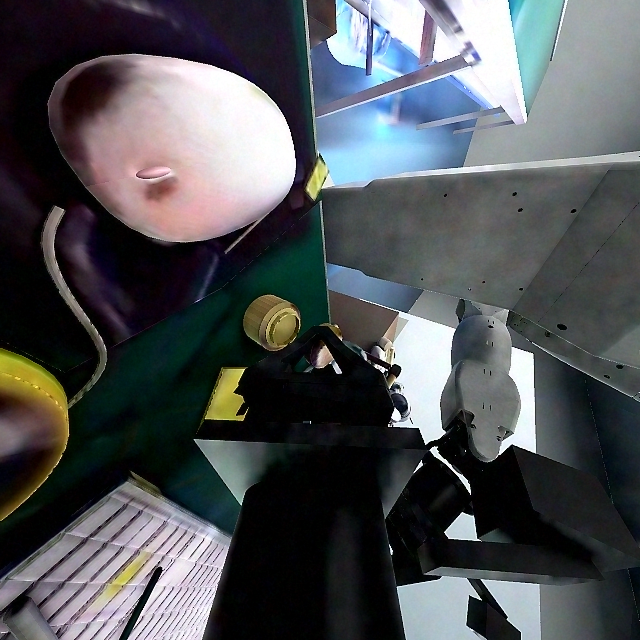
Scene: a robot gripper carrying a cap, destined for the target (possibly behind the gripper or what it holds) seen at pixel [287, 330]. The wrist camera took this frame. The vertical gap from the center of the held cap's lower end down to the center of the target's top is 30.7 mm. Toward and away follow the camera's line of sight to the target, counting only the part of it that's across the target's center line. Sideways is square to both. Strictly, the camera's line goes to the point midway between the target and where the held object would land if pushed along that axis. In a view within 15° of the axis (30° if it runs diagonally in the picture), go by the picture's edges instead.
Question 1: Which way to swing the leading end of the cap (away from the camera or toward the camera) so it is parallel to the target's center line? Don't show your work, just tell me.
toward
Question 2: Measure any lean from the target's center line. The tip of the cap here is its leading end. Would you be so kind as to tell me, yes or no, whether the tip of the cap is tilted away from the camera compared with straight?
Yes
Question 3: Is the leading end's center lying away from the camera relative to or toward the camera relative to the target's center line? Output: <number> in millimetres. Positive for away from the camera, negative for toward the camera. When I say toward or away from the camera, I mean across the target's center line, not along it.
+13
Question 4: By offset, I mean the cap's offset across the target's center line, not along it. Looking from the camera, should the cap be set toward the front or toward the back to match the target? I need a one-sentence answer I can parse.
It should be set toward the front.
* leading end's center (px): (320, 343)
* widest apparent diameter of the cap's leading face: 44 px
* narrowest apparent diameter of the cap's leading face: 26 px
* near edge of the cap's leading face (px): (308, 336)
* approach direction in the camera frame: [-0.76, -0.34, 0.54]
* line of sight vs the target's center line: 50 degrees
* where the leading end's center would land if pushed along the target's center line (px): (297, 331)
